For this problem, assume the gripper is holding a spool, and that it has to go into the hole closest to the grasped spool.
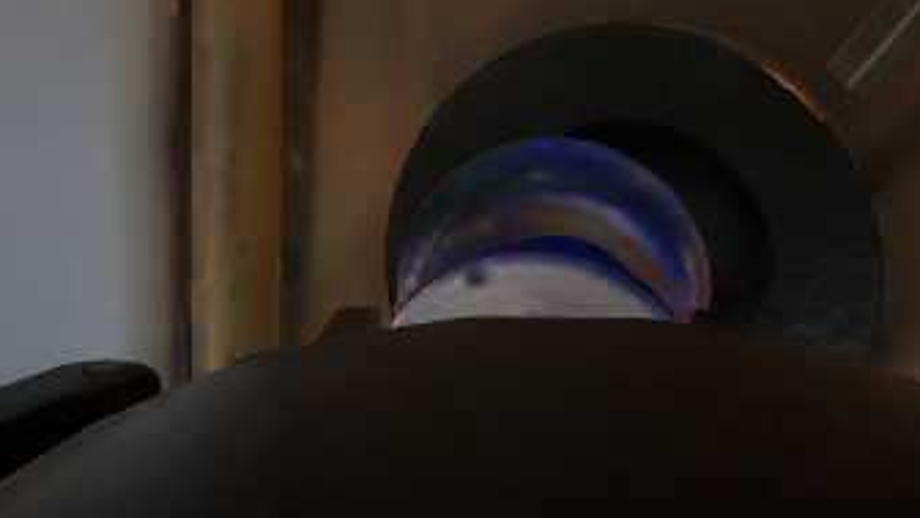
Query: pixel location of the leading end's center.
[546, 297]
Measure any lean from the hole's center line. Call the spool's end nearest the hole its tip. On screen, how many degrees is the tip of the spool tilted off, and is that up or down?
6°, up
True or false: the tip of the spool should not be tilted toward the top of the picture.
True
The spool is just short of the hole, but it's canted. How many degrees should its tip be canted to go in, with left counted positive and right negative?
-13°
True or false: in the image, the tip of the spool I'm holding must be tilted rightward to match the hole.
True
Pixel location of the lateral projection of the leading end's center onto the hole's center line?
[598, 299]
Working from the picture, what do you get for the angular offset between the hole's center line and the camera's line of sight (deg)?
16°
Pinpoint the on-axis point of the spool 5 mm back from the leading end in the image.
[546, 307]
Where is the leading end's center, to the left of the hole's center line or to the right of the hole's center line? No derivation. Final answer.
Left
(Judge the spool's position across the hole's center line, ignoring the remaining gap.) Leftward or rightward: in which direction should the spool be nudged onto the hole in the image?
Rightward
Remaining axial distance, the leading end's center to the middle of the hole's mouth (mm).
18.2 mm
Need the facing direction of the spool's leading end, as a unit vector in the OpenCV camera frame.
[0.07, -0.26, 0.96]
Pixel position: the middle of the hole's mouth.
[616, 276]
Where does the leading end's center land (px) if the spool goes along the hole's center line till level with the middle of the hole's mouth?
[568, 274]
